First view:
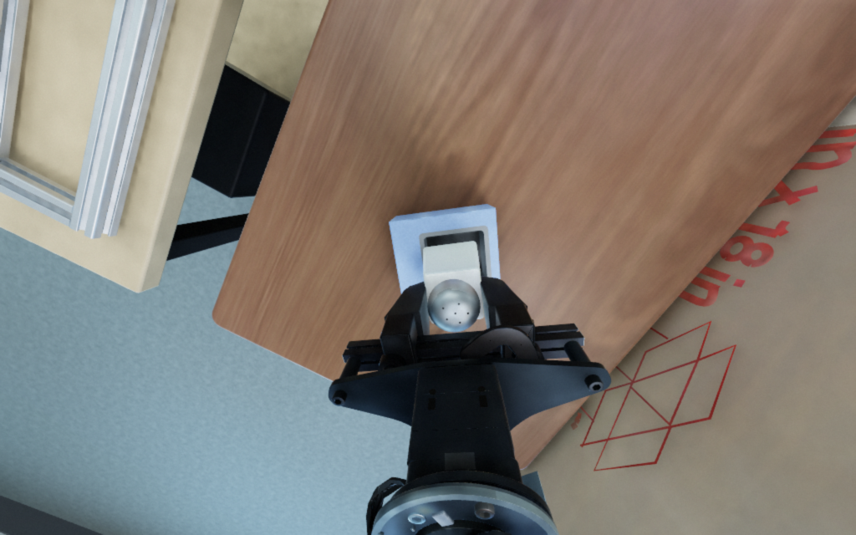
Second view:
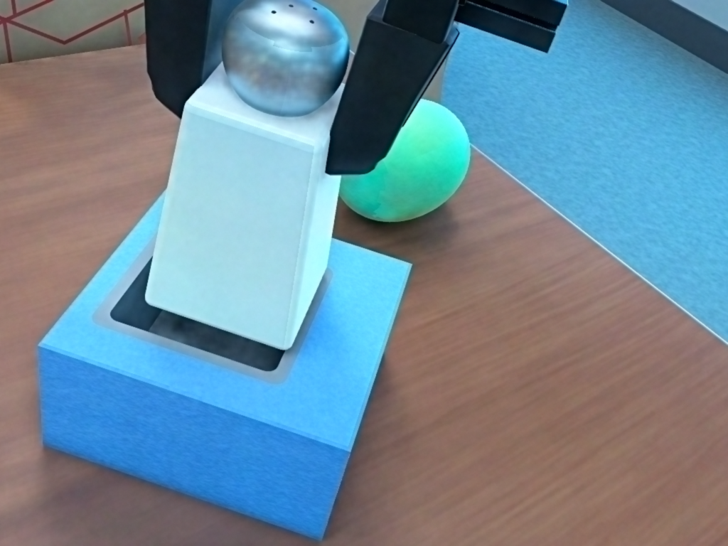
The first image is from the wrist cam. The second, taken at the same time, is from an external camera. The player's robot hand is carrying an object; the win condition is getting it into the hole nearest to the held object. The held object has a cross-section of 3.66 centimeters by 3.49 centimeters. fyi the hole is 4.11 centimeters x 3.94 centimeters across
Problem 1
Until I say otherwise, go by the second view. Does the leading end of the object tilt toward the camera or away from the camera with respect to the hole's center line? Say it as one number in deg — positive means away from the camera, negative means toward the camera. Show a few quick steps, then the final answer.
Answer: If it were straight, the object would be seen about 48° from end-on
It's seen about 47° from end-on
Its tail end leans 48 - 47 = 1° toward the camera, so its leading end points away from the camera
Final answer: 1
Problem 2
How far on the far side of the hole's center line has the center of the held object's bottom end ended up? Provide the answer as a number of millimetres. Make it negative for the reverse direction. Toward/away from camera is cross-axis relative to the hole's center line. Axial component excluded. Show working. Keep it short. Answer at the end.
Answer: The second view: leading end at (240, 284), hole at (221, 293)
The first view: leading end at (452, 267), hole at (456, 261)
Let g be the gap along the axis, d the offset away from the second view's camera, and s the offset to the right in the second view
s ≈ 4.3 mm
In the second view it looks 2.9 mm out along the axis: 0.74 g + 0.68 d - 0.01 s = 2.9
In the first view it looks 3.8 mm out along the axis: 0.27 g + 0.95 d + 0.16 s = 3.8
Solving: g = 1.3 mm, d = 2.9 mm
Final answer: 2.9
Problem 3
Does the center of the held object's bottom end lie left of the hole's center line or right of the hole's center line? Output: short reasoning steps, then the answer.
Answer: Leading end at (240, 284), hole at (221, 293)
Gap along the axis ≈ 1.3 mm
Pushed straight in, it lands at (239, 288)
Its miss has a component of 17.5 px right
Scale that way ≈ 4.06 px/mm
Offset = 17.5 / 4.06 = 4.3 mm
Final answer: Right
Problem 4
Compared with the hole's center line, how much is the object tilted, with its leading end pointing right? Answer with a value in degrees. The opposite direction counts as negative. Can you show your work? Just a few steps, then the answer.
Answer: Leading end at (240, 284)
50 mm back along its center line: (270, 113)
If it were straight, that would be at (267, 110)
The difference has a component of 3.4 px right
At about 4.77 px/mm, that's 3.4 / 4.77 = 0.7 mm
Its tail end leans asin(0.7 / 50) = 1° that way, so its leading end points left
Final answer: -1
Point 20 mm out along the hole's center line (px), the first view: (458, 269)
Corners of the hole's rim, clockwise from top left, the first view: (423, 237), (483, 230), (487, 284), (430, 290)
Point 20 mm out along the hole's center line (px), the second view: (229, 230)
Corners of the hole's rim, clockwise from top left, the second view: (176, 224), (321, 272), (274, 374), (106, 317)
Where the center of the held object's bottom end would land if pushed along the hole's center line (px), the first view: (452, 267)
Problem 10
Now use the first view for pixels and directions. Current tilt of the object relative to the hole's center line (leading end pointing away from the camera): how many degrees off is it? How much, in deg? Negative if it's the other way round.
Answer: 1
